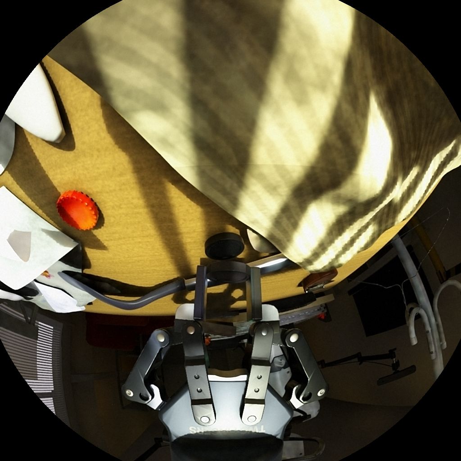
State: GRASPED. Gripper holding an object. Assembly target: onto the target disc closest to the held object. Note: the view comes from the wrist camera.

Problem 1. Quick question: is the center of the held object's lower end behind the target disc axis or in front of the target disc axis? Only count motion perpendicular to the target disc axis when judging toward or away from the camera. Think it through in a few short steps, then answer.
Leading end at (228, 269), target disc at (224, 250)
Gap along the axis ≈ 19.0 mm
Pushed straight on, it lands at (224, 246)
Its miss has a component of 3.9 px toward the viewer
Scale that way ≈ 0.66 px/mm
Offset = 3.9 / 0.66 = 5.9 mm
Answer: in front

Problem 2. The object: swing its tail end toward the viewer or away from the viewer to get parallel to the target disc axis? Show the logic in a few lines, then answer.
If it were straight, the object would be seen about 65° from end-on
It's seen about 71° from end-on
Its tail end leans 71 - 65 = 6° away from the viewer, so its leading end points toward the viewer
Answer: toward

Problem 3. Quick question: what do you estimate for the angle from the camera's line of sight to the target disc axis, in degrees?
59°

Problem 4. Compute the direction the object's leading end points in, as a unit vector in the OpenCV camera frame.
[0.01, -0.85, 0.53]

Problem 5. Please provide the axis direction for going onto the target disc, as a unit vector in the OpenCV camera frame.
[-0.16, -0.78, 0.60]

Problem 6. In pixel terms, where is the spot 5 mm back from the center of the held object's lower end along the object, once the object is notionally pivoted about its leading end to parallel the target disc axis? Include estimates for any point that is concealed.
(229, 275)

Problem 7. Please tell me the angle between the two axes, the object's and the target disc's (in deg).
11°
